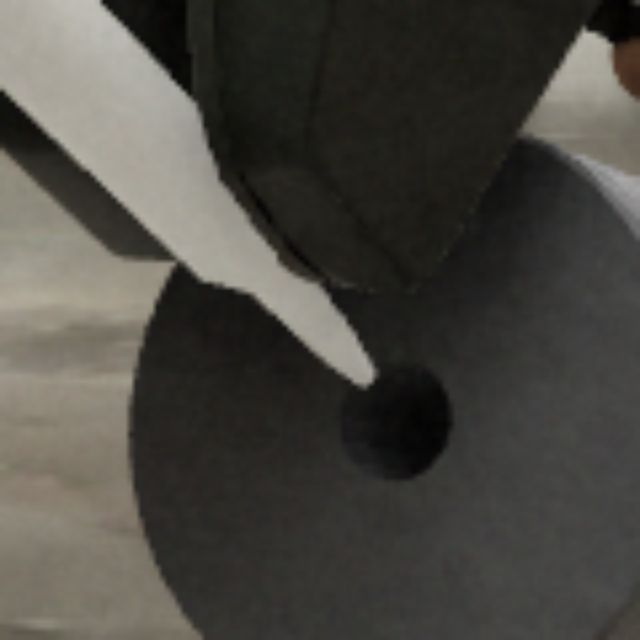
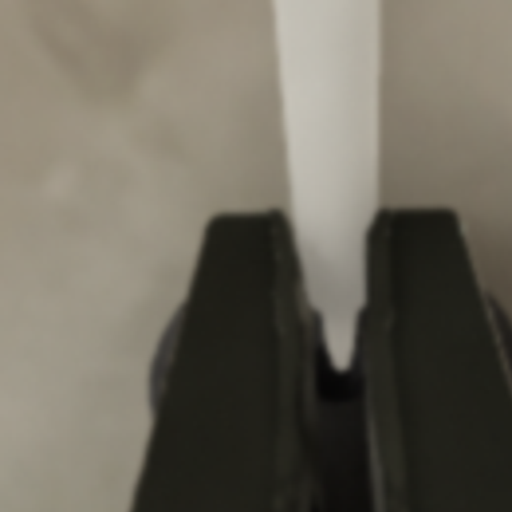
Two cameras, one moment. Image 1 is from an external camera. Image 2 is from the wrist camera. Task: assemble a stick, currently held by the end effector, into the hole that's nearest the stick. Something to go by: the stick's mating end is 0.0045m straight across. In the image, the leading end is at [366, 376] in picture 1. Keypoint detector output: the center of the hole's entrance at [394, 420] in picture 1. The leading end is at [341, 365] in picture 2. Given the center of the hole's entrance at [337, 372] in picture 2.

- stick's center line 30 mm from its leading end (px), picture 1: [57, 64]
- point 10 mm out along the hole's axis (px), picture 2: [335, 278]
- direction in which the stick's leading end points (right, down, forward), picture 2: [0.08, 0.38, 0.92]
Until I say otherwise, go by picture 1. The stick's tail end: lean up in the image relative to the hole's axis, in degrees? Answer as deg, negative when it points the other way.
16
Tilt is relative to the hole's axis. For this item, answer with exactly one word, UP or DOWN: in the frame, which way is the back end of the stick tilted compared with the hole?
UP
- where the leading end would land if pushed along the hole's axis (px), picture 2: [341, 391]
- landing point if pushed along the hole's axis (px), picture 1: [393, 382]
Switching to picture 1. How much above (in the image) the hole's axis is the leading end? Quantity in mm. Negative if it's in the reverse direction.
1.6
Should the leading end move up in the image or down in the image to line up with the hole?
down
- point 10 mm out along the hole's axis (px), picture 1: [294, 400]
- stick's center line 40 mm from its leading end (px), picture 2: [327, 34]
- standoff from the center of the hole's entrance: 2.8 mm
